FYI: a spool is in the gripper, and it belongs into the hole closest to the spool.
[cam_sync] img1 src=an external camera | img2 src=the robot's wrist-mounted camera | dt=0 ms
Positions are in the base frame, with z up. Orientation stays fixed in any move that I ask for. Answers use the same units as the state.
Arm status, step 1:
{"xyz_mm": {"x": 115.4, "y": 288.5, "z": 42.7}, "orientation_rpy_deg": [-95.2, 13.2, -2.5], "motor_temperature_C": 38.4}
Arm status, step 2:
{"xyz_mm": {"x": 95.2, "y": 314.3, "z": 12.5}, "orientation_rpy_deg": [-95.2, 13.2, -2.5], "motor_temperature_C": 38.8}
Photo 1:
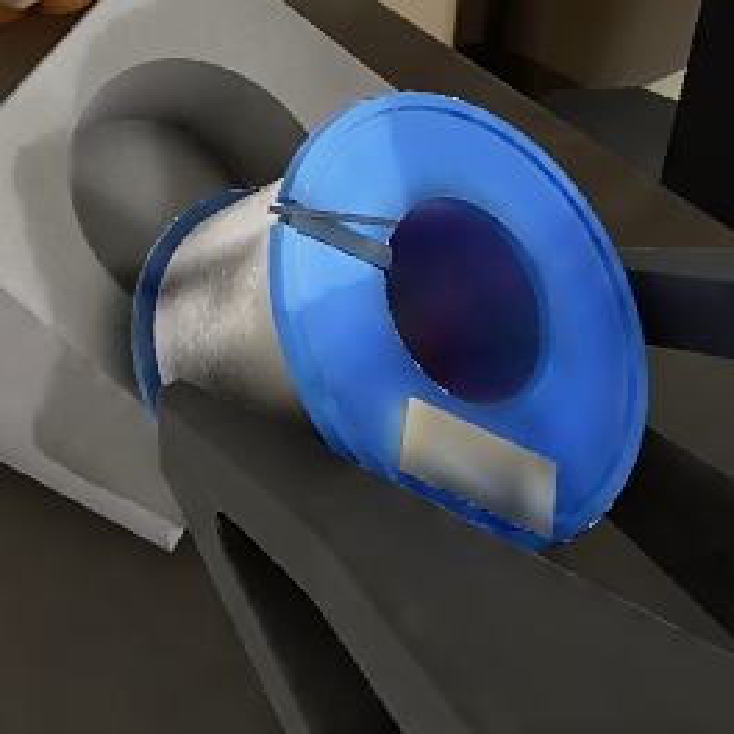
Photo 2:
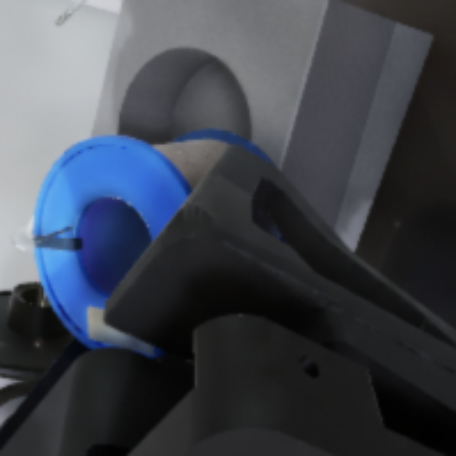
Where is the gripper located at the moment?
{"x": 95.2, "y": 314.3, "z": 12.5}

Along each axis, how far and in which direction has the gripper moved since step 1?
{"x": -20.2, "y": 25.8, "z": -30.2}

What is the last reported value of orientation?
[-95.2, 13.2, -2.5]
